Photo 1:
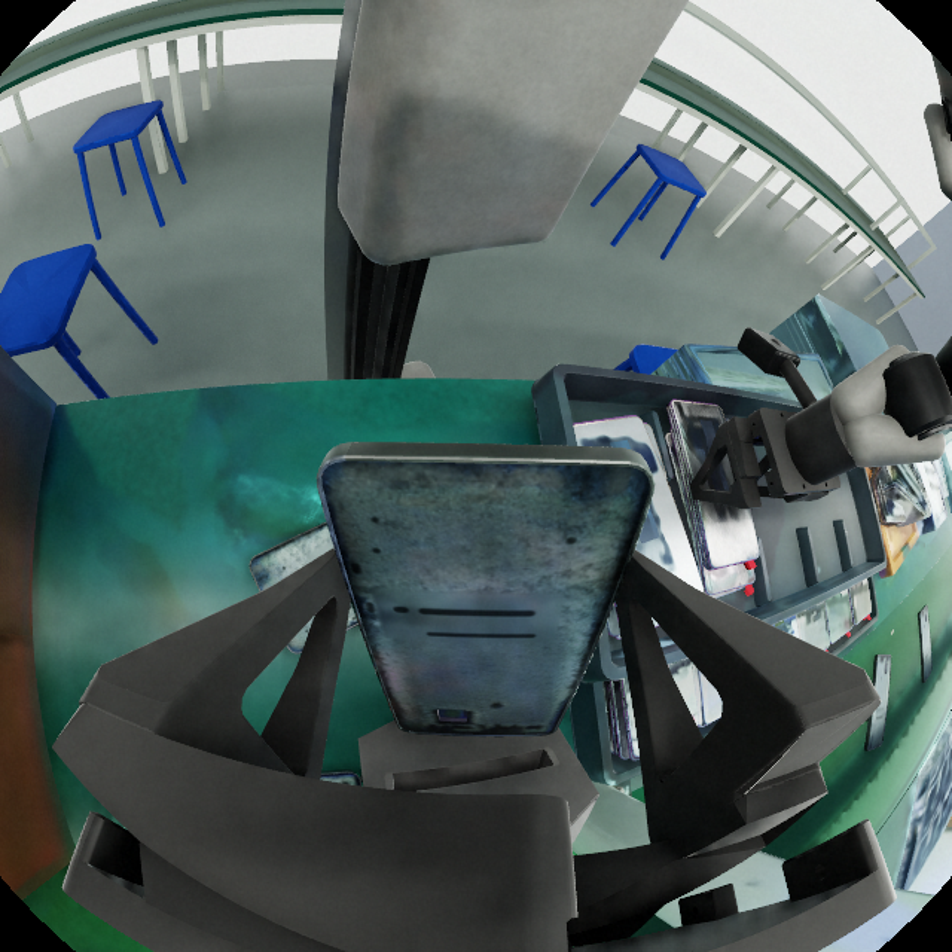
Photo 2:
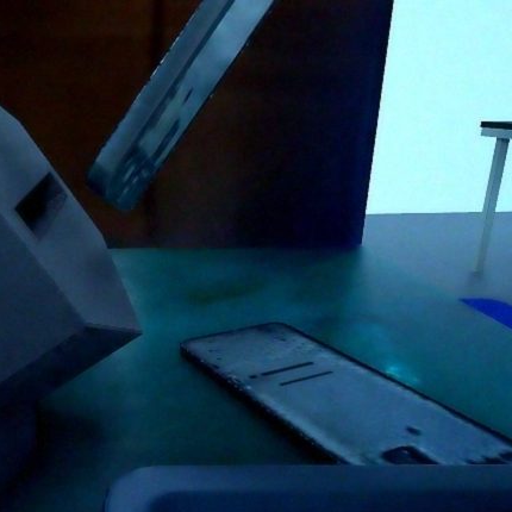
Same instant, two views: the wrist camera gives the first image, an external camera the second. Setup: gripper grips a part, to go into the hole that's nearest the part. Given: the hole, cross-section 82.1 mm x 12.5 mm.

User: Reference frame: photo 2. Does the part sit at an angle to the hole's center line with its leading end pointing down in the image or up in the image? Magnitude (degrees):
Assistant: down, 19.9 degrees
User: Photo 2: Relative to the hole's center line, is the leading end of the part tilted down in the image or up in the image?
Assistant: down
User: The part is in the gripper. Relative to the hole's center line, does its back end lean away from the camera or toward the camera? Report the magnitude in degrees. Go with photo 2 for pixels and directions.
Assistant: away, 7.8 degrees
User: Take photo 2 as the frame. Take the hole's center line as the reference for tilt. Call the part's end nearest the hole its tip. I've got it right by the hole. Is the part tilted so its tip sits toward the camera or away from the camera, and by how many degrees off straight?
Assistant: Tip toward the camera, 7.8°
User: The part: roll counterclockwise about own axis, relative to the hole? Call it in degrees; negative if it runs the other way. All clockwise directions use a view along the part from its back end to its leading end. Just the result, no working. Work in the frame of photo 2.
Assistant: -16.0
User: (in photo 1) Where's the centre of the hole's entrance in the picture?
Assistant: [474, 772]
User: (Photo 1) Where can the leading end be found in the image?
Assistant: [477, 730]
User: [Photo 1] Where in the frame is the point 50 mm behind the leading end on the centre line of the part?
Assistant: [478, 689]
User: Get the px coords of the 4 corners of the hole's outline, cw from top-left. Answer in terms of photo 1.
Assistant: [390, 773], [544, 748], [554, 765], [394, 793]
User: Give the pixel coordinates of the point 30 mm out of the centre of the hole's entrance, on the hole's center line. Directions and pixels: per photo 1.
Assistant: [479, 736]
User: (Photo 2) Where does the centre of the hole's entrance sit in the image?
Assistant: [45, 201]
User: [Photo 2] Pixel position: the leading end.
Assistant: [108, 202]
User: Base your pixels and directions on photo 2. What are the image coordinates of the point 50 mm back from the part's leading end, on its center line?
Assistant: [189, 83]
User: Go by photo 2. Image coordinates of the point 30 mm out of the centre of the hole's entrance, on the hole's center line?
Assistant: [112, 152]
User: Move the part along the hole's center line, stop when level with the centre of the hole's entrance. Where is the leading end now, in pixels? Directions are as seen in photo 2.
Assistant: [66, 231]
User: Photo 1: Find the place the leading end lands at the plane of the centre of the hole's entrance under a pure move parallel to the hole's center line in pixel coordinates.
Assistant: [474, 752]
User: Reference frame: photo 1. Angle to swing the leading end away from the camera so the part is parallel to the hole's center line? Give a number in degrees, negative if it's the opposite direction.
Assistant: -21.3
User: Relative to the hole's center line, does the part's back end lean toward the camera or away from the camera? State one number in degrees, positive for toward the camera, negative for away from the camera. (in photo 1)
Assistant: 21.3
